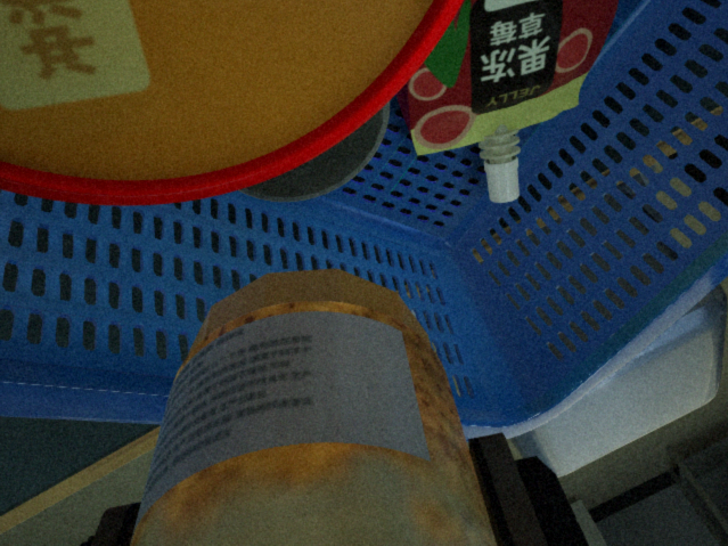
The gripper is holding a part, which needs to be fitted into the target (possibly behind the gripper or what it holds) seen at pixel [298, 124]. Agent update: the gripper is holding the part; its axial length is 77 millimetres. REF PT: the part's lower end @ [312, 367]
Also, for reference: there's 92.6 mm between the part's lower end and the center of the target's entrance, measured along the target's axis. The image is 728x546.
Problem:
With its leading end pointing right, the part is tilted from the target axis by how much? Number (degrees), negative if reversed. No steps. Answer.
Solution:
+10
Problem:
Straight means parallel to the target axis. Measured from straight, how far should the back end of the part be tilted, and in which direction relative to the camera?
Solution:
15°, away from the camera
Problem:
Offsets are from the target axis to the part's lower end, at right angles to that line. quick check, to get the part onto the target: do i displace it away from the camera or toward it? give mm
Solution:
toward the camera, 10 mm
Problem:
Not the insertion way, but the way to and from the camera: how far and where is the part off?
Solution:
10 mm too far from the camera
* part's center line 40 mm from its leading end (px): [314, 499]
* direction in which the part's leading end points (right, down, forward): [-0.09, -0.55, 0.83]
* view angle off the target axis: 33°
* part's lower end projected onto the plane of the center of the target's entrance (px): [250, 167]
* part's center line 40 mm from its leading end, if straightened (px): [356, 513]
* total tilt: 18°
